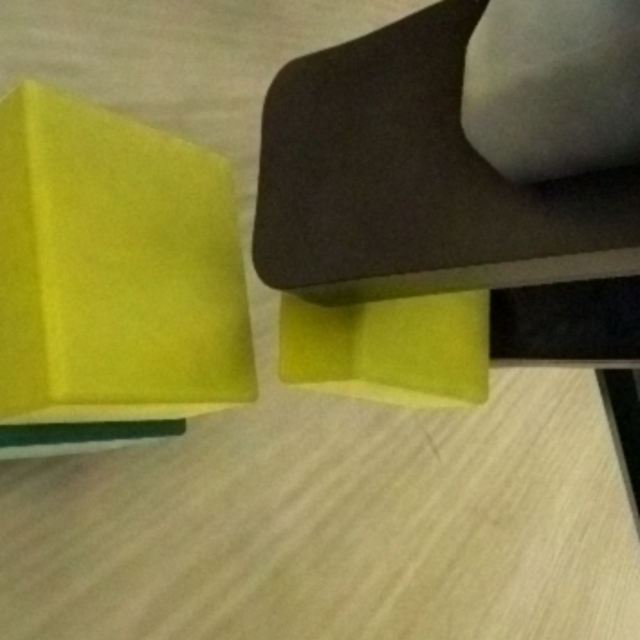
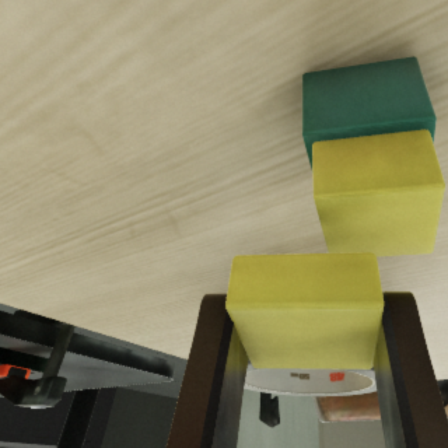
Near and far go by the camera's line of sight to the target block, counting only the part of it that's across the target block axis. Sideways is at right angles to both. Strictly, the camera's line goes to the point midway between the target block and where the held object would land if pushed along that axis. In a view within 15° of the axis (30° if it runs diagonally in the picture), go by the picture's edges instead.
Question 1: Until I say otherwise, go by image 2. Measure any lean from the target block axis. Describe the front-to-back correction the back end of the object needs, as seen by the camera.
Leaning away from the camera

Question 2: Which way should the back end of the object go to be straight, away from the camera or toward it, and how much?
Away from the camera, 6 degrees.

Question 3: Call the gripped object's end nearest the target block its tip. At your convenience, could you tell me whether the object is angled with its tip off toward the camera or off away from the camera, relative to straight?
Away

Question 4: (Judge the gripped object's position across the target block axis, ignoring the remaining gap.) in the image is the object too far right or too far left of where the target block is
too far left

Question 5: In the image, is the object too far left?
Yes

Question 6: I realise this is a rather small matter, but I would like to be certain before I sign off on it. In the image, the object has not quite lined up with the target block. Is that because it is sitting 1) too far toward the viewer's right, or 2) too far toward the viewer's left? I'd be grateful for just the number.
2

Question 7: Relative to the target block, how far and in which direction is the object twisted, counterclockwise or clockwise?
It's twisted 6° clockwise.

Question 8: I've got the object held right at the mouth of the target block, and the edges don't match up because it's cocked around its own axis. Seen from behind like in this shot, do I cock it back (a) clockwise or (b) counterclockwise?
b
